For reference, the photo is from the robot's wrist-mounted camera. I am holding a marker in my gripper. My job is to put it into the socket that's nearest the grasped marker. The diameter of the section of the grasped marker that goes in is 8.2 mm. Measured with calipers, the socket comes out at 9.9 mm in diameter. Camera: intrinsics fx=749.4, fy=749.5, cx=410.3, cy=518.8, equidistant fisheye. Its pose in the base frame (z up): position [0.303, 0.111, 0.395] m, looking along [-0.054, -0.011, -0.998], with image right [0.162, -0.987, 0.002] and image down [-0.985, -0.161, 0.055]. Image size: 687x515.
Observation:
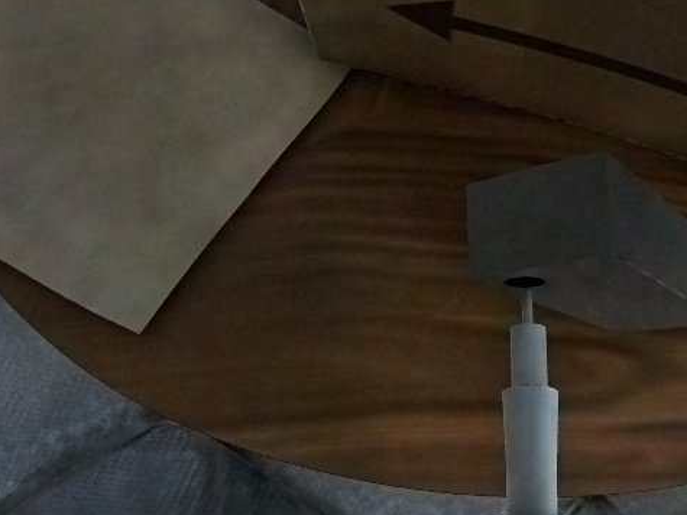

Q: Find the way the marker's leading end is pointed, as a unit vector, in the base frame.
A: [0.98, 0.16, -0.10]
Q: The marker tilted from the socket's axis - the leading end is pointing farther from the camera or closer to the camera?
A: Farther
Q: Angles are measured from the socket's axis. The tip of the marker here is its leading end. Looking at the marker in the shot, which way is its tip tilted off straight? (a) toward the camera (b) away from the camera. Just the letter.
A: b
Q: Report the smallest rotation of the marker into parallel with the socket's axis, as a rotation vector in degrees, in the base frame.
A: [1, -6, 1]
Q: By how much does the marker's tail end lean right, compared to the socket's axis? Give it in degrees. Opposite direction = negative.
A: 0
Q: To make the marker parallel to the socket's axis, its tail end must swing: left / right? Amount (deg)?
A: 0°
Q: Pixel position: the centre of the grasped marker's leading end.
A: [526, 288]
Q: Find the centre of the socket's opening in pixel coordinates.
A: [524, 282]
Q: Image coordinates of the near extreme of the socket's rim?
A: [524, 276]
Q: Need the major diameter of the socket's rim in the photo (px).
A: 42 px
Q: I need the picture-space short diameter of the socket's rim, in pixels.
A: 11 px
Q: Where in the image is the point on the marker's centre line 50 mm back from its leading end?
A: [531, 499]
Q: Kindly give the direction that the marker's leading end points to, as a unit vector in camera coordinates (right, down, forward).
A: [0.00, -1.00, 0.05]
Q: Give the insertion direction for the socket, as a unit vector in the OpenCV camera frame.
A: [-0.01, -1.00, -0.05]
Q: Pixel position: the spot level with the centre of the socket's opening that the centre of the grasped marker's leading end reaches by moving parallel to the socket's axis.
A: [526, 284]
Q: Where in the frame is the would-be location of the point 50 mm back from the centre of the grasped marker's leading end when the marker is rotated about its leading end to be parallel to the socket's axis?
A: [531, 499]
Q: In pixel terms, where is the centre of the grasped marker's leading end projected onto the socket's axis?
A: [524, 286]
